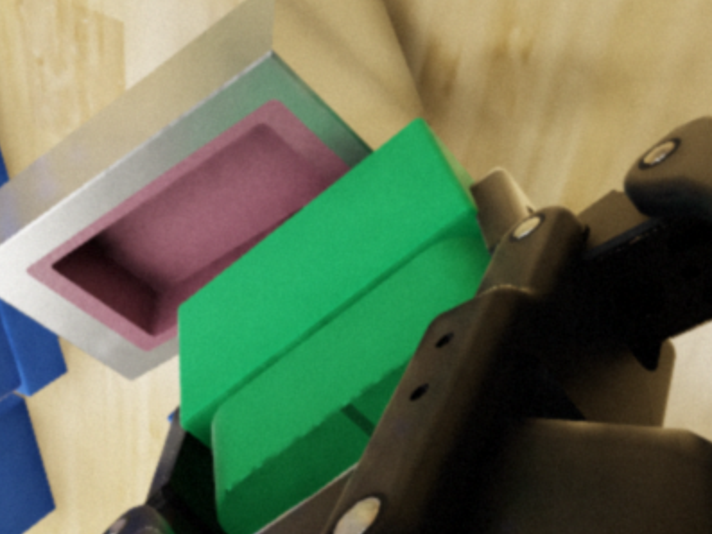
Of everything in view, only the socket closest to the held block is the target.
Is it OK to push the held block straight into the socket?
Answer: Not yet. Swing the held block's back end 6.5° left and 16.0° away from the camera, pivoting on its leading end. Move the held block 29.3 mm left and 7.6 mm away from the camera. Then guide it straight in.

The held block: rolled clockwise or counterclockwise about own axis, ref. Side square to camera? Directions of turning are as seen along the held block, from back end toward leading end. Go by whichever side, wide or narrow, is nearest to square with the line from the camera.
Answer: counterclockwise

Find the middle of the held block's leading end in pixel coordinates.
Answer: [341, 265]

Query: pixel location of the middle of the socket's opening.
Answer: [202, 241]

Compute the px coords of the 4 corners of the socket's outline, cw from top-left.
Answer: [48, 266], [262, 120], [364, 214], [154, 337]

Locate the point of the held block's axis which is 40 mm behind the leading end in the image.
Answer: [377, 383]

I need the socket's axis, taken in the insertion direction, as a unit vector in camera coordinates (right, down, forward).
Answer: [0.00, -0.73, 0.68]

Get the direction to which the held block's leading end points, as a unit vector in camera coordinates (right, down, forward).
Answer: [-0.13, -0.52, 0.84]

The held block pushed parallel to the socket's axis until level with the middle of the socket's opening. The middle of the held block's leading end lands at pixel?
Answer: [340, 222]

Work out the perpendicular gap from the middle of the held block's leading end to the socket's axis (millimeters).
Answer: 30.3 mm
